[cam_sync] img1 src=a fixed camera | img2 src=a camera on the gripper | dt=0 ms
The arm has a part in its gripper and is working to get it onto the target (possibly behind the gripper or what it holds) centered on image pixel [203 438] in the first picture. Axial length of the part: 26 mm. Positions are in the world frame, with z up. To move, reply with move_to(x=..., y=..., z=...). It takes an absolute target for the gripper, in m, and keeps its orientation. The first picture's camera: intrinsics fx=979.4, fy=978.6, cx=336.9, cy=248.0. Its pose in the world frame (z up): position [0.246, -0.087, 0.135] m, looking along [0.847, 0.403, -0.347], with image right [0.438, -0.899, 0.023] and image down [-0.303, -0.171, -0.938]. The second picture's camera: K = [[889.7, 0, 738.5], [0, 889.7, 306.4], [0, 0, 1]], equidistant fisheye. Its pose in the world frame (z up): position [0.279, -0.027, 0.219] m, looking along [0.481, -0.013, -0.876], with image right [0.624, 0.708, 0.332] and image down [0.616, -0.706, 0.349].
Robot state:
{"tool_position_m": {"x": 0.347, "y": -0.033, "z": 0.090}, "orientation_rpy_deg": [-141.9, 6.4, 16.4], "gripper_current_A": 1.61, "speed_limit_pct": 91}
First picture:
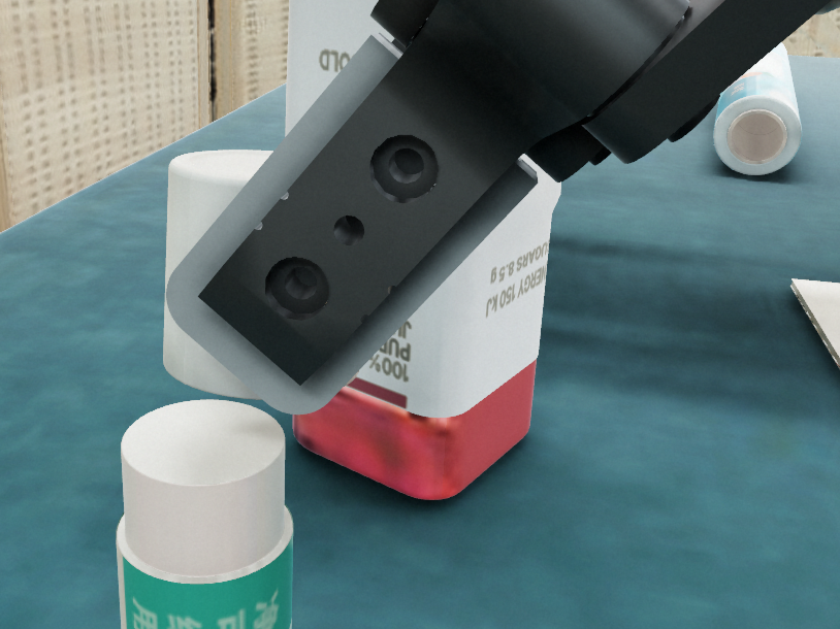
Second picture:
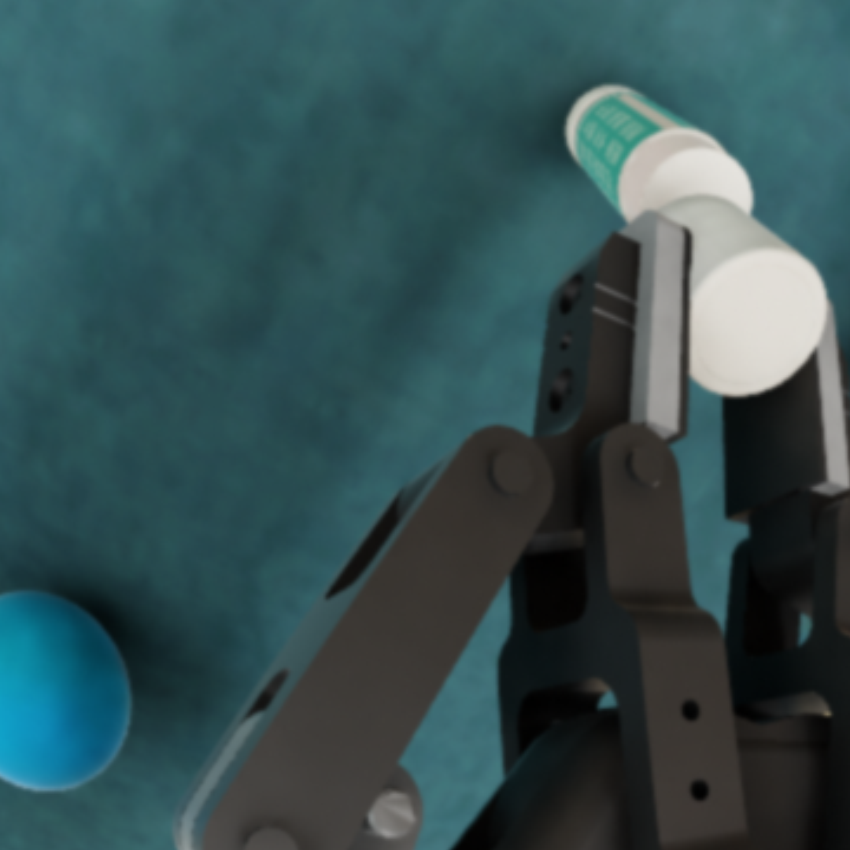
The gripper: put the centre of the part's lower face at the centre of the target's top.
move_to(x=0.345, y=-0.025, z=0.078)
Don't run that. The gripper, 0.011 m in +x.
move_to(x=0.358, y=-0.033, z=0.090)
